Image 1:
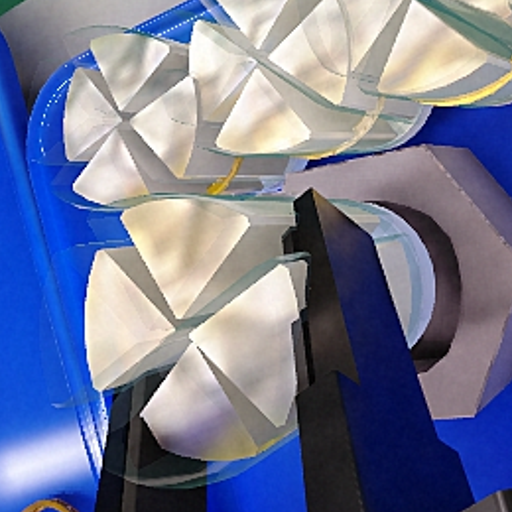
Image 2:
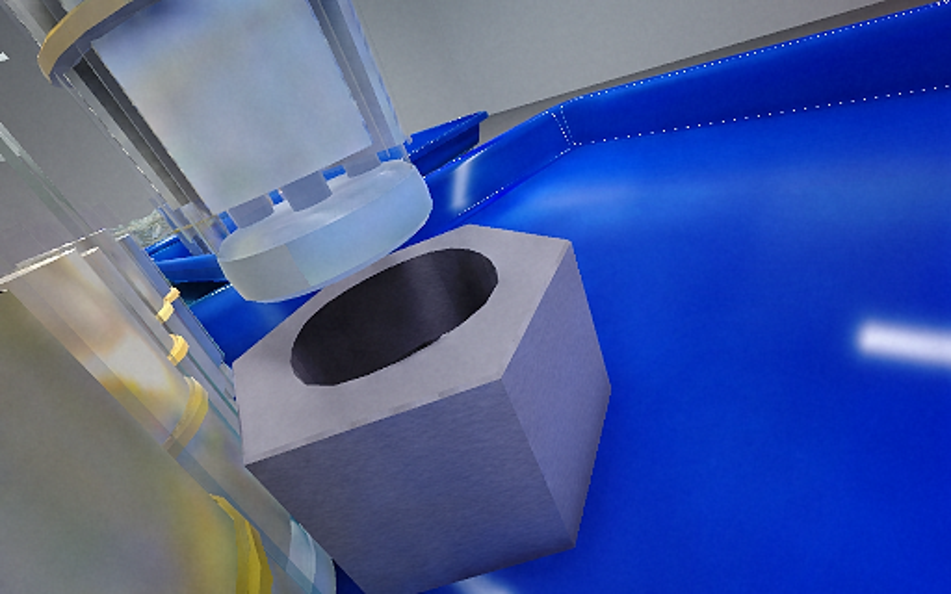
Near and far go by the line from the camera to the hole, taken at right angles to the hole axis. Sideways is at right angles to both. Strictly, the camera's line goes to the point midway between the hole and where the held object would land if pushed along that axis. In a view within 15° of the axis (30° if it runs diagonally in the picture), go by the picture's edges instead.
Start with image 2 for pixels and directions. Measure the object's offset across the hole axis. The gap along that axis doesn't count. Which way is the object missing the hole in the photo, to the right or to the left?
It's missing it to the left.

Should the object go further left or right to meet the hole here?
right
